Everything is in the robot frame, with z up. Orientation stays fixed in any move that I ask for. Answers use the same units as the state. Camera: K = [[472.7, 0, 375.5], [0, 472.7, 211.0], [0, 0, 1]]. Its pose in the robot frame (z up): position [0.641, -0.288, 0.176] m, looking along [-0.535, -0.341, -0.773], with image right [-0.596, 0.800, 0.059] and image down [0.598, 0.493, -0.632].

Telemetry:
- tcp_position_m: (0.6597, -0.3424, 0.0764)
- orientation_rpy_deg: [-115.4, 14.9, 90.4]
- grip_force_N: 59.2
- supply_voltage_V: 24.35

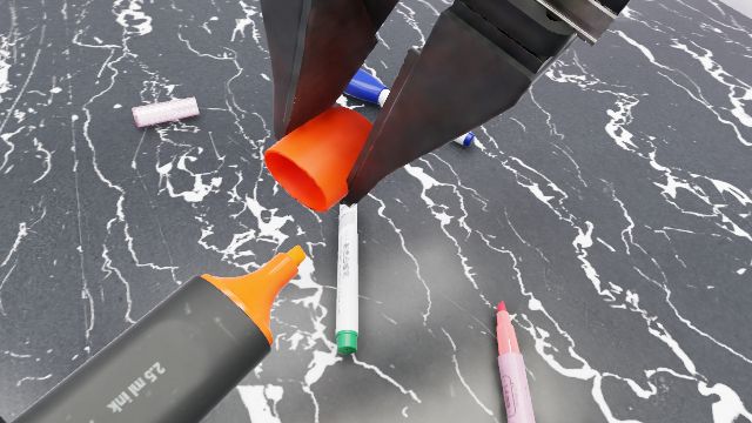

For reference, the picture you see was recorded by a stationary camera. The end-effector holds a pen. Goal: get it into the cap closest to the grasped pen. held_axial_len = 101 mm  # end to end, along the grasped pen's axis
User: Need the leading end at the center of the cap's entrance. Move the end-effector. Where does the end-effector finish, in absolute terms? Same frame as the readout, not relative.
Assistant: (0.6453, -0.3583, 0.0820)
